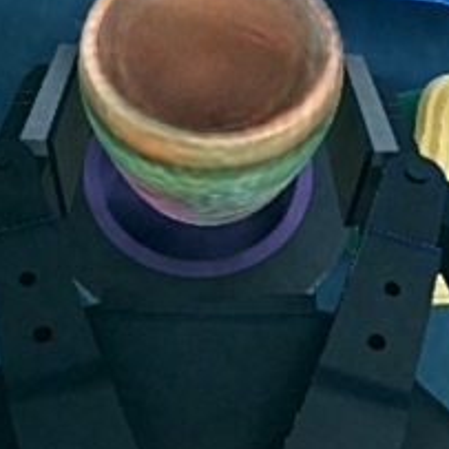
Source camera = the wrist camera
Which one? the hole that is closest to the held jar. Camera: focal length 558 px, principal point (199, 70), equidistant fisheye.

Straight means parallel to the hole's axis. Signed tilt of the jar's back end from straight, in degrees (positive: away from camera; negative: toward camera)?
+2°
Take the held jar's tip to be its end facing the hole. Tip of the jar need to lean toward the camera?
No
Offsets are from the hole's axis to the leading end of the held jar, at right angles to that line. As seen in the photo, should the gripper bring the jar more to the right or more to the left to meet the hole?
It should bring it more to the left.
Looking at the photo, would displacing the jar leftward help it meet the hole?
Yes
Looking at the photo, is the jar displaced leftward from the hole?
No
